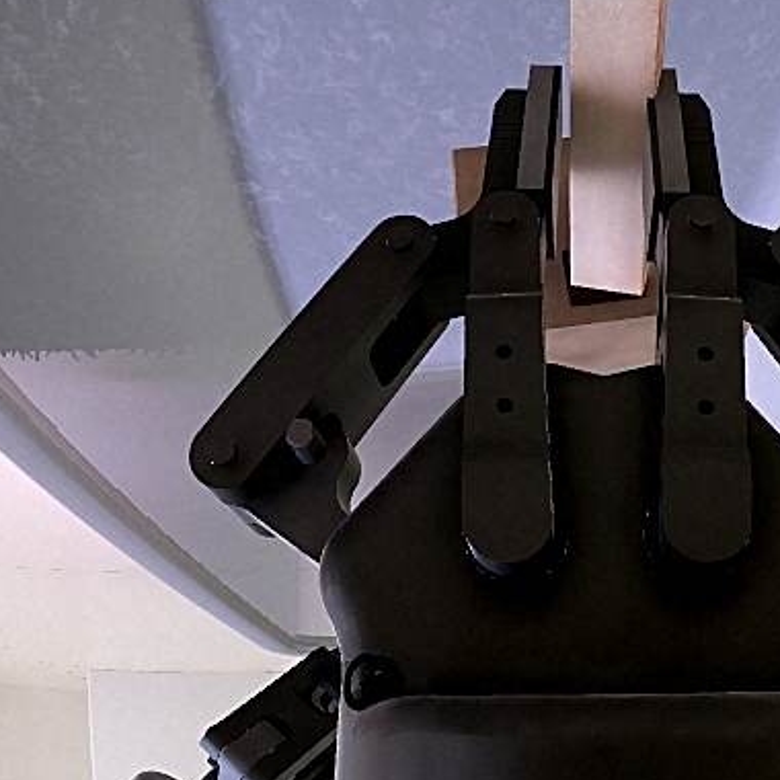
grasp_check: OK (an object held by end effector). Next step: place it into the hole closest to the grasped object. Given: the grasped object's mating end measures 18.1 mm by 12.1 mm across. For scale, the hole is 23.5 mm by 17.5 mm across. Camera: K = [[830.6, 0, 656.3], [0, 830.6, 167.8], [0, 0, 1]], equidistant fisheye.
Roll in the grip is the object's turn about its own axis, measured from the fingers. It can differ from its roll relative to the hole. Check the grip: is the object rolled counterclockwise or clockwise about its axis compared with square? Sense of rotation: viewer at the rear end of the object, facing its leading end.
Clockwise
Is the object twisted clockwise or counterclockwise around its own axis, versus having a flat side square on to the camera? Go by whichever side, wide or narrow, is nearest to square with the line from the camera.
Clockwise
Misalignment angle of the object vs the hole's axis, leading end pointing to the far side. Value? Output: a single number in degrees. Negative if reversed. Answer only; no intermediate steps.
-15
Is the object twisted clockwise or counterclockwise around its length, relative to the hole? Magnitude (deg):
21 degrees clockwise
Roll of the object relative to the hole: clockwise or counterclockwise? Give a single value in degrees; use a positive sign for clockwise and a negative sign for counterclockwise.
21
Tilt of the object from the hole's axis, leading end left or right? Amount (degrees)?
1 degree right
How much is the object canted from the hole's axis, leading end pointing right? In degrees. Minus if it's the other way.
1
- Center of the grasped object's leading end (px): (610, 275)
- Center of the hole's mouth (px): (611, 272)
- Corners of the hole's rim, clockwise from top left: (560, 250), (649, 239), (663, 295), (570, 307)
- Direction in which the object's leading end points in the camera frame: [-0.06, 0.83, 0.56]
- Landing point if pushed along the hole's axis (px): (610, 281)
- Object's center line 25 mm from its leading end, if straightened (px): (614, 213)
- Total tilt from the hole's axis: 15 degrees
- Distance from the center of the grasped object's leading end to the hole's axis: 2.9 mm
